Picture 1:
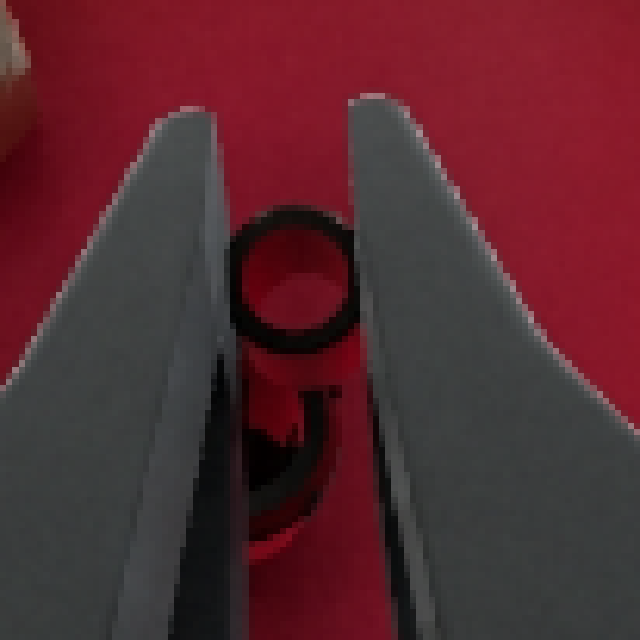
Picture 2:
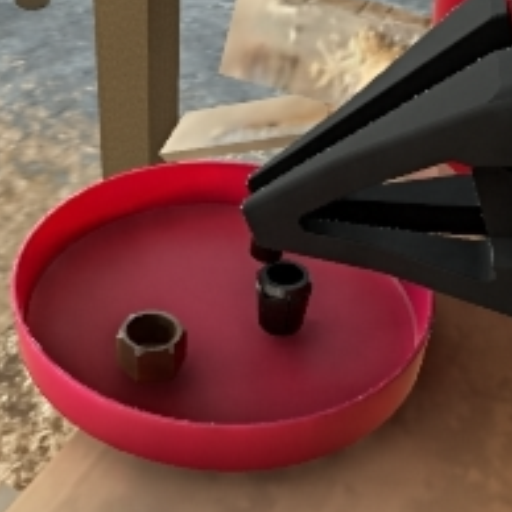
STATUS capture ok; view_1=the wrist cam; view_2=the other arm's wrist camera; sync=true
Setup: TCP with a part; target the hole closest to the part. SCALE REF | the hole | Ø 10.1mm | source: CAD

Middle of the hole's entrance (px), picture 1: [229, 421]
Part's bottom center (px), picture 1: [306, 321]
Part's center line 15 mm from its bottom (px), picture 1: [295, 278]
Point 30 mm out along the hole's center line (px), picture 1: [226, 271]
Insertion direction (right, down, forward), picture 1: [-0.07, 0.37, 0.93]
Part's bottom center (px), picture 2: [265, 252]
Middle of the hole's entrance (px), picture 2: [285, 274]
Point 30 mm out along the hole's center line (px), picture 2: [294, 182]
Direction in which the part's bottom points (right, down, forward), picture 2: [-0.13, 0.70, 0.70]
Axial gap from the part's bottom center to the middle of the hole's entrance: 2 mm
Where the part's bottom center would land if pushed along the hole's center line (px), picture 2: [265, 259]
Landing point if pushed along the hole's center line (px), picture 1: [305, 332]

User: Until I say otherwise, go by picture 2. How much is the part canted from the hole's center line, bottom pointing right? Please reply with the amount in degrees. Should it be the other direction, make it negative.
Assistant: -8

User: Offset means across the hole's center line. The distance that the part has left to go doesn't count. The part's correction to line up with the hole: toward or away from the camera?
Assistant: Toward
